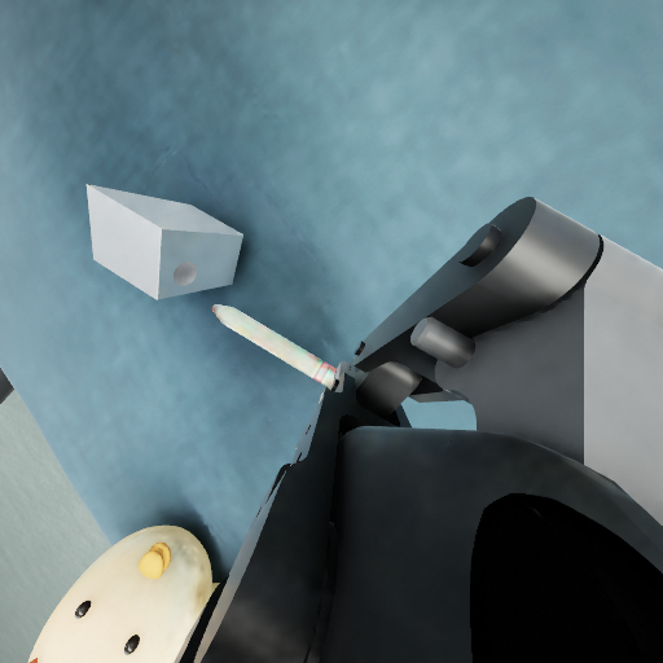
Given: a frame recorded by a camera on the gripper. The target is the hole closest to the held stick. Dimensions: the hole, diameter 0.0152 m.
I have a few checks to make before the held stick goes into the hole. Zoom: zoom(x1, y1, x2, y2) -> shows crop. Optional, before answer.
zoom(140, 210, 290, 360)
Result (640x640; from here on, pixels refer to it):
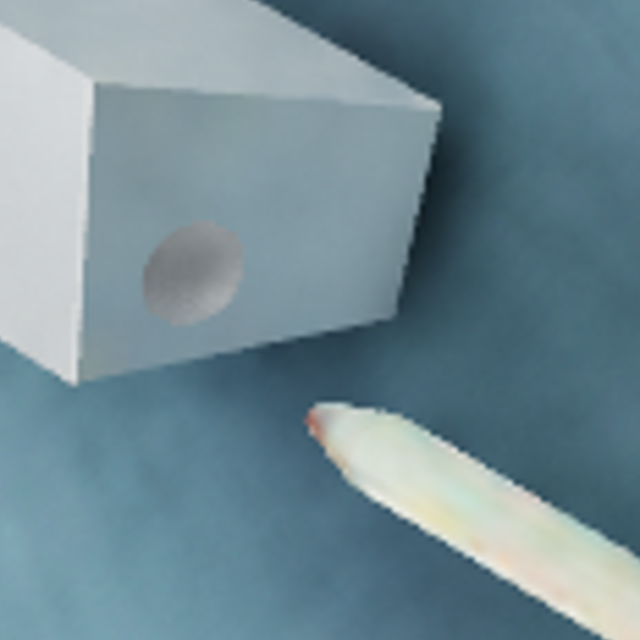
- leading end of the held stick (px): (316, 414)
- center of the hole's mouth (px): (196, 274)
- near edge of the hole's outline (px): (156, 247)
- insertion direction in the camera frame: [-0.86, -0.51, 0.10]
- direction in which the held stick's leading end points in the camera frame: [-0.86, -0.50, 0.08]
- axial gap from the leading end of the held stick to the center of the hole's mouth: 2.11 cm
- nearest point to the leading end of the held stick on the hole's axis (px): (319, 349)
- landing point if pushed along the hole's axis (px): (200, 341)
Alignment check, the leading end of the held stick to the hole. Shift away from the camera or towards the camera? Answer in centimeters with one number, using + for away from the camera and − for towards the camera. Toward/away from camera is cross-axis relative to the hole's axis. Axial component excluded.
-0.80
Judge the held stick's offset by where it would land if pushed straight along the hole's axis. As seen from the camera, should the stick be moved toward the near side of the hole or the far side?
near
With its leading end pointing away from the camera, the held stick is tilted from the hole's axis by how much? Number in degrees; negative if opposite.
-1
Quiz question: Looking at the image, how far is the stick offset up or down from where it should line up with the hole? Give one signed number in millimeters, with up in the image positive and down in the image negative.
-7.6 mm
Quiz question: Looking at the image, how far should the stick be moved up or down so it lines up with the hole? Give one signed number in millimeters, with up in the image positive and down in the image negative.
+7.6 mm
